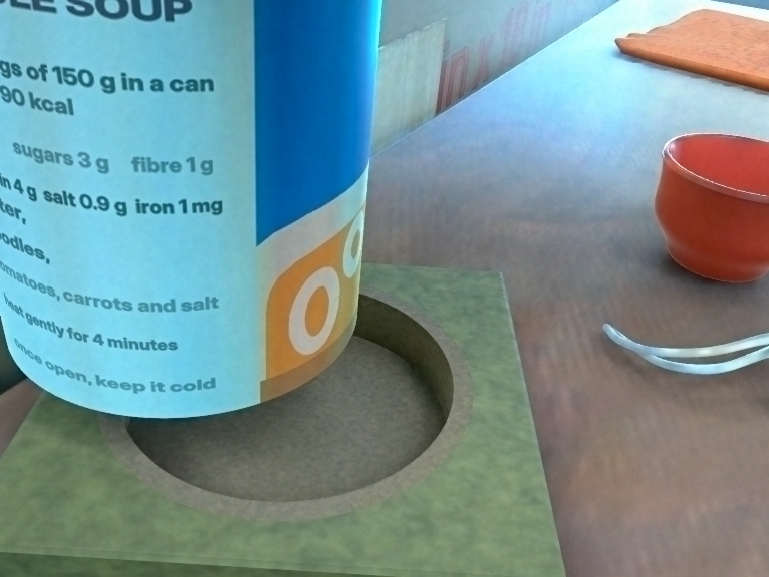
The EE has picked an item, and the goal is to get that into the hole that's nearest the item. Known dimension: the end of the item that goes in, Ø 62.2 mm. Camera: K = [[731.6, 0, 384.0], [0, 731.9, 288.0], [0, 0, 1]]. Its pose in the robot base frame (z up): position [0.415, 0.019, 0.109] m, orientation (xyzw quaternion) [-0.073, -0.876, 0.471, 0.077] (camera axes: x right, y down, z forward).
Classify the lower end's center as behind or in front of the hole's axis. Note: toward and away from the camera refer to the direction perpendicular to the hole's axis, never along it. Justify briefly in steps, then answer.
Lower end at x=190, y=305, hole at x=290, y=372
Gap along the axis ≈ 11.9 mm
Pushed straight in, it lands at x=195, y=355
Its miss has a component of 23.4 px away from the viewer
Scale that way ≈ 3.26 px/mm
Offset = 23.4 / 3.26 = 7.2 mm
Answer: behind
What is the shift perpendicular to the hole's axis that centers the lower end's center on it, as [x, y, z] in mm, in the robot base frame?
[-17.8, 7.4, 0.0]
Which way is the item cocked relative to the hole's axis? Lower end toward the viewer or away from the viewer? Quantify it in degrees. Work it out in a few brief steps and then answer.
If it were straight, the item would be seen about 56° from end-on
It's seen about 56° from end-on
Its top leans 56 - 56 = 0°
Answer: 0 degrees
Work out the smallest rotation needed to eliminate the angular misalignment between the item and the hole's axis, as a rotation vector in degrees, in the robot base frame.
[0, 1, 0]
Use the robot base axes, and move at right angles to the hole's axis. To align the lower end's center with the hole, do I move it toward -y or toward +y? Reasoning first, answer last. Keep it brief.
Move to the right ≈ 17.9 mm, along [-1.00, 0.01, 0.00]
Move away from the viewer ≈ -7.2 mm, along [-0.01, -1.00, 0.00]
y: 17.9 × 0.01 + -7.2 × -1.0 = 7.4 mm
Answer: +y
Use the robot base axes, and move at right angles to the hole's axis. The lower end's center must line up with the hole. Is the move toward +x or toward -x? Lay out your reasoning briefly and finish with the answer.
Move to the right ≈ 17.9 mm, along [-1.00, 0.01, 0.00]
Move away from the viewer ≈ -7.2 mm, along [-0.01, -1.00, 0.00]
x: 17.9 × -1.0 + -7.2 × -0.01 = -17.8 mm
Answer: -x
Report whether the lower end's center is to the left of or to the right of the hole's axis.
left
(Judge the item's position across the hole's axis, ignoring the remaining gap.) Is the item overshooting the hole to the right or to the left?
left
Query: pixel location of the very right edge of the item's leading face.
x=355, y=299
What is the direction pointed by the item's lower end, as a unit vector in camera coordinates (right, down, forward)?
[-0.08, 0.84, 0.53]
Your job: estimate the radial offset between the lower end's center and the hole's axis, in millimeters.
19.3
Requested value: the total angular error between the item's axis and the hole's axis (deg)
1
